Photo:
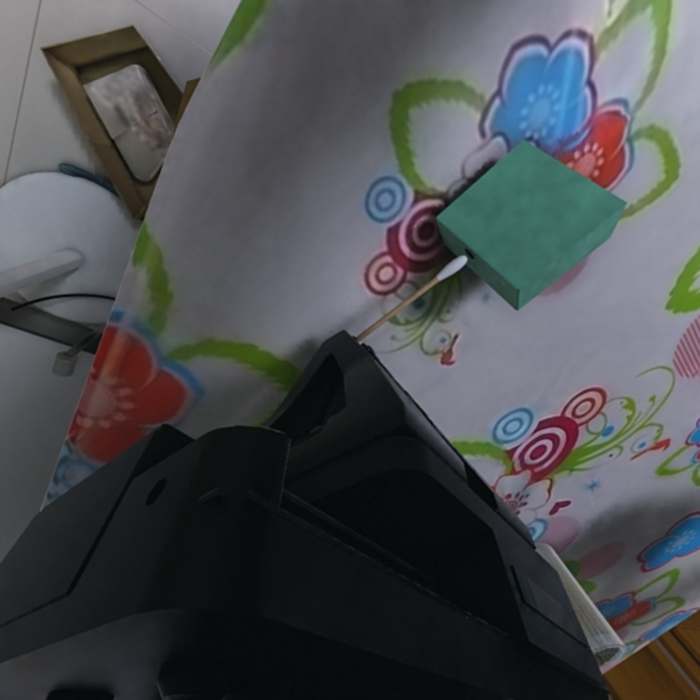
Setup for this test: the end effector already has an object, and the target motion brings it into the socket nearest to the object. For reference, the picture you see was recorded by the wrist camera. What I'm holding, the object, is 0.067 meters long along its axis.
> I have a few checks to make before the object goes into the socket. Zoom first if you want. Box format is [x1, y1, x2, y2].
[390, 220, 510, 340]
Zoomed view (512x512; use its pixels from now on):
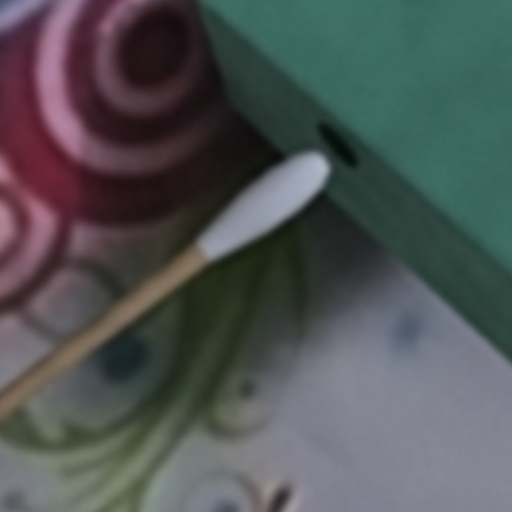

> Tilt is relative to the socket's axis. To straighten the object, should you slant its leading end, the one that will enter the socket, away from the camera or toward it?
away

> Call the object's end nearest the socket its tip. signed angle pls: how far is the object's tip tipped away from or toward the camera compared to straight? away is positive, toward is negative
-4°

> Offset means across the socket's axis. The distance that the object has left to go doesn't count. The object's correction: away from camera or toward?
Away from the camera.

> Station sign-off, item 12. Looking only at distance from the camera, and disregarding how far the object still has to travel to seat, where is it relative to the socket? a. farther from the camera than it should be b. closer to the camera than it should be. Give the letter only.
b

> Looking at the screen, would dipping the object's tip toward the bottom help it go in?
No

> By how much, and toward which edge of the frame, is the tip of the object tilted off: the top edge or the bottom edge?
3° toward the bottom edge

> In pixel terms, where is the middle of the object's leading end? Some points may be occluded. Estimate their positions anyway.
[325, 158]

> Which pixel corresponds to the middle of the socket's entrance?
[337, 144]

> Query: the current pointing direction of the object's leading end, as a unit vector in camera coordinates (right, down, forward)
[0.78, -0.58, -0.24]

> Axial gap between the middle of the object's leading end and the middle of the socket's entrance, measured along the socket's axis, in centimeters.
0.3 cm

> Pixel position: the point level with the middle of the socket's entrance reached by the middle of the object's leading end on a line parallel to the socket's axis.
[353, 134]
